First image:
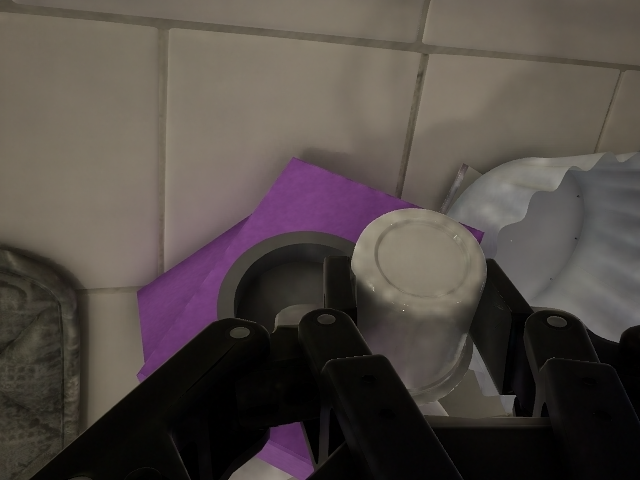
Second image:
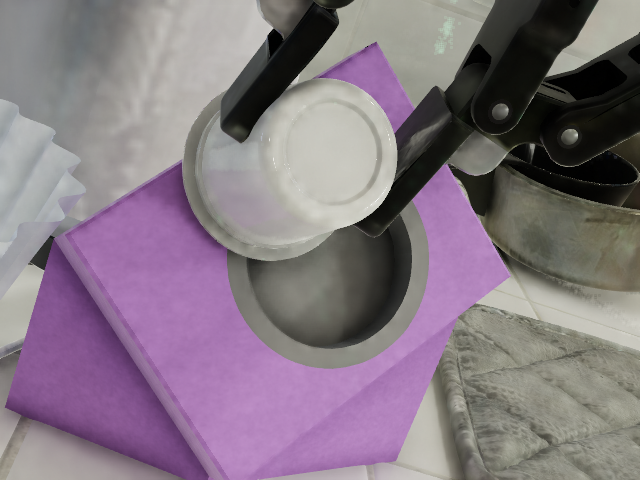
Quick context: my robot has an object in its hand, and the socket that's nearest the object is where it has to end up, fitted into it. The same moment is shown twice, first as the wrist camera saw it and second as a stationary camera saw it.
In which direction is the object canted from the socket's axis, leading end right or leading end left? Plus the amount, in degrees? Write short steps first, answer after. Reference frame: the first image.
Leading end at (396, 333)
30 mm back along its center line: (412, 285)
If it were straight, that would be at (413, 285)
The difference has a component of 1.5 px left
At about 3.55 px/mm, that's 1.5 / 3.55 = 0.4 mm
Its tail end leans asin(0.4 / 30) = 1° that way, so its leading end points right
Final answer: Right, 1 degree
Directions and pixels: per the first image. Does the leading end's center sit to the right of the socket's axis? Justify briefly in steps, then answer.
Leading end at (396, 333), socket at (308, 303)
Gap along the axis ≈ 1.2 mm
Pushed straight in, it lands at (395, 335)
Its miss has a component of 91.8 px right
Scale that way ≈ 3.02 px/mm
Offset = 91.8 / 3.02 = 30.4 mm
Final answer: Yes
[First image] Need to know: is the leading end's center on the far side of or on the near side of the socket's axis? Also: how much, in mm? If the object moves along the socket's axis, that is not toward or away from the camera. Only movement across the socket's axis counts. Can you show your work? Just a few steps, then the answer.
The first image: leading end at (396, 333), socket at (308, 303)
The second image: leading end at (269, 170), socket at (331, 259)
Let g be the gap along the axis, d the offset away from the first image's camera, and s the offset to the right in the first image
s ≈ 30.4 mm
In the first image it looks -7.1 mm out along the axis: 0.5 g + 0.86 d - 0.13 s = -7.1
In the second image it looks -15.4 mm out along the axis: 0.38 g - 0.69 d - 0.62 s = -15.4
Solving: g = 1.2 mm, d = -4.3 mm
Final answer: Near side, 4.3 mm
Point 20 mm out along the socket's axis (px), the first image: (311, 271)
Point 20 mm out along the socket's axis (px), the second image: (360, 257)
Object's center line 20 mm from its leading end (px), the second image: (295, 162)
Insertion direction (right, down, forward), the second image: [-0.37, 0.04, 0.93]
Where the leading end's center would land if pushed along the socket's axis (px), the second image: (268, 170)
